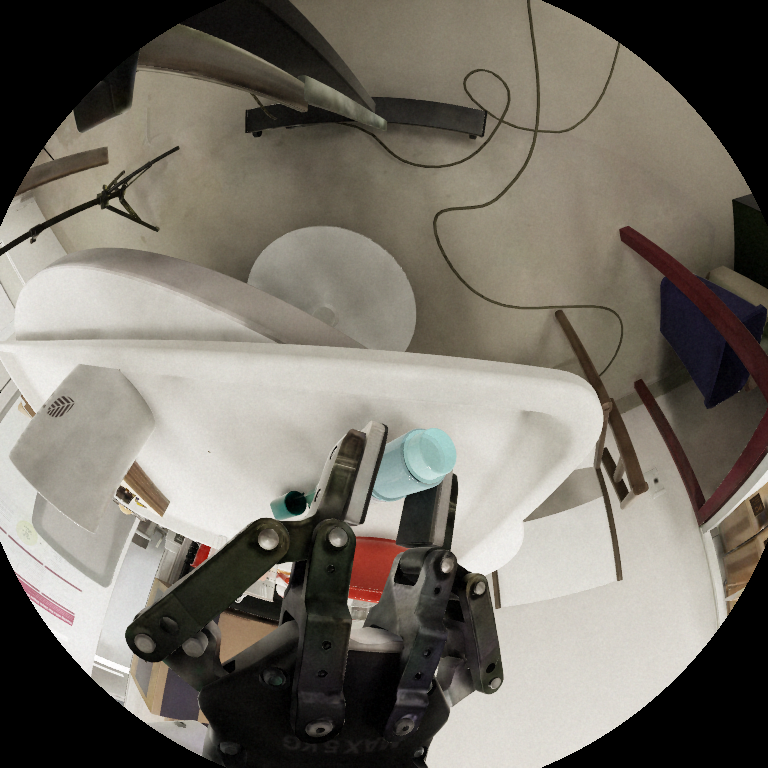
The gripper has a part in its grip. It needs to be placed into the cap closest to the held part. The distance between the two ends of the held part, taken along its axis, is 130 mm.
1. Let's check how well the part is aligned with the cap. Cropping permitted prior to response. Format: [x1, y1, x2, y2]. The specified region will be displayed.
[250, 450, 350, 550]
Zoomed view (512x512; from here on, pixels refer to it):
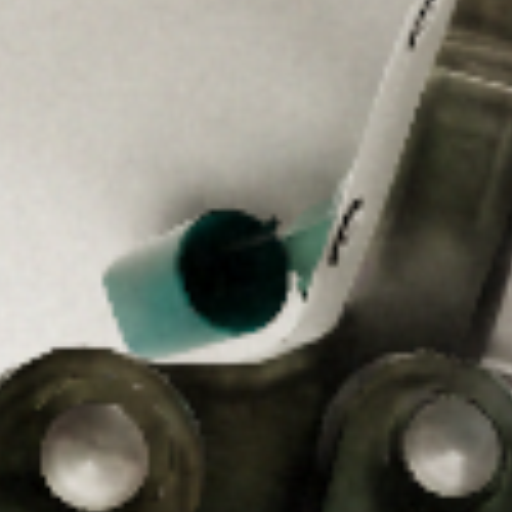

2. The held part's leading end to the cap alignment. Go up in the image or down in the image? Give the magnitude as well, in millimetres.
3.3 mm up

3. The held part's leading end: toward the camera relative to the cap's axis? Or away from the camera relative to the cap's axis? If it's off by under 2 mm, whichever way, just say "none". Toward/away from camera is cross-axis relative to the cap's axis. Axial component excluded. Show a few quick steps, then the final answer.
Leading end at [331, 260], cap at [235, 271]
Gap along the axis ≈ 9.9 mm
Pushed straight in, it lands at [297, 273]
Its miss has a component of 56.3 px away from the camera
Scale that way ≈ 6.07 px/mm
Offset = 56.3 / 6.07 = 9.3 mm
Final answer: away

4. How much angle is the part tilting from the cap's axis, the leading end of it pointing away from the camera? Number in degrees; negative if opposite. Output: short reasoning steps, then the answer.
If it were straight, the part would be seen about 33° from end-on
It's seen about 18° from end-on
Its back end leans 33 - 18 = 15° toward the camera, so its leading end points away from the camera
Final answer: 15

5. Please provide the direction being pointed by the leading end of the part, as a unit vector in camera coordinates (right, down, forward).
[-0.50, 0.46, 0.73]

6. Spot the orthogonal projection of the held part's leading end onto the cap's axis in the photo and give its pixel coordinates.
[267, 258]
